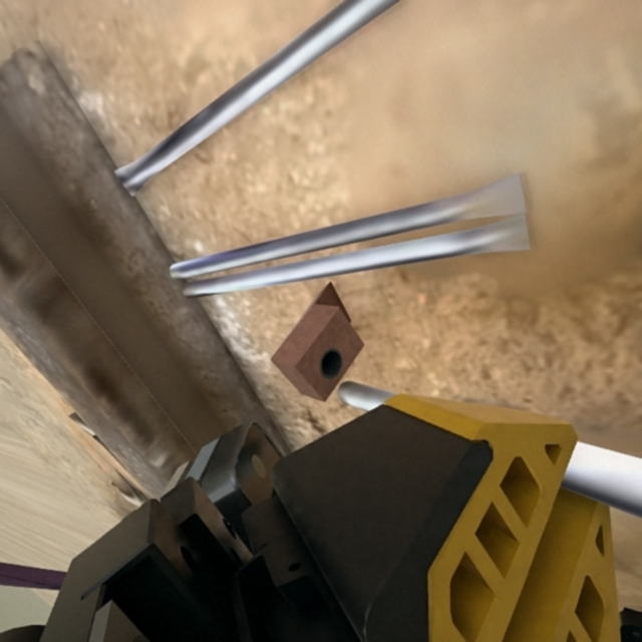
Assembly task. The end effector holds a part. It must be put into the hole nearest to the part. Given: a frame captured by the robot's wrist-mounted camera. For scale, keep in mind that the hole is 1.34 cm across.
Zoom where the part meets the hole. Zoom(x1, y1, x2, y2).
zoom(290, 310, 420, 440)
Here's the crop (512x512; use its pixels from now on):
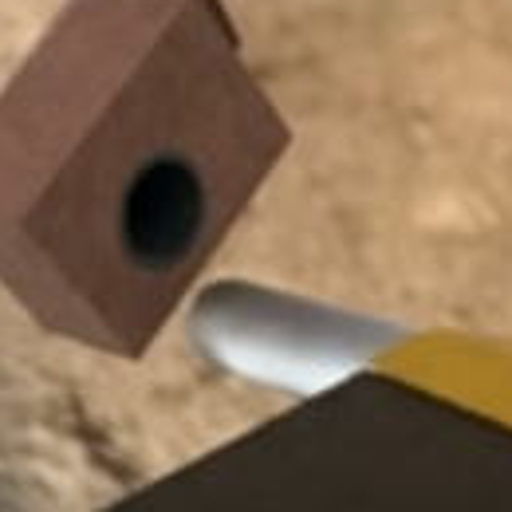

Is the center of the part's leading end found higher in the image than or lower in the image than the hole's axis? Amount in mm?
12 mm lower

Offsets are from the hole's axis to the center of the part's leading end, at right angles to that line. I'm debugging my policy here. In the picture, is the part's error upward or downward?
Downward

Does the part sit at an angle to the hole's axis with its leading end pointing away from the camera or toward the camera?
away

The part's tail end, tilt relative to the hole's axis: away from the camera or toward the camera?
toward
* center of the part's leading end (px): (227, 323)
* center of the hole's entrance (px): (163, 211)
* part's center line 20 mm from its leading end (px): (300, 347)
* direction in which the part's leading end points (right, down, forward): [-0.36, 0.01, 0.93]
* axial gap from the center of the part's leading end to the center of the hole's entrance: 14 mm
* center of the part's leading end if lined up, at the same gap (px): (237, 229)
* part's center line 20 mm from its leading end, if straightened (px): (347, 360)
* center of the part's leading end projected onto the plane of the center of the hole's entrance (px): (154, 300)
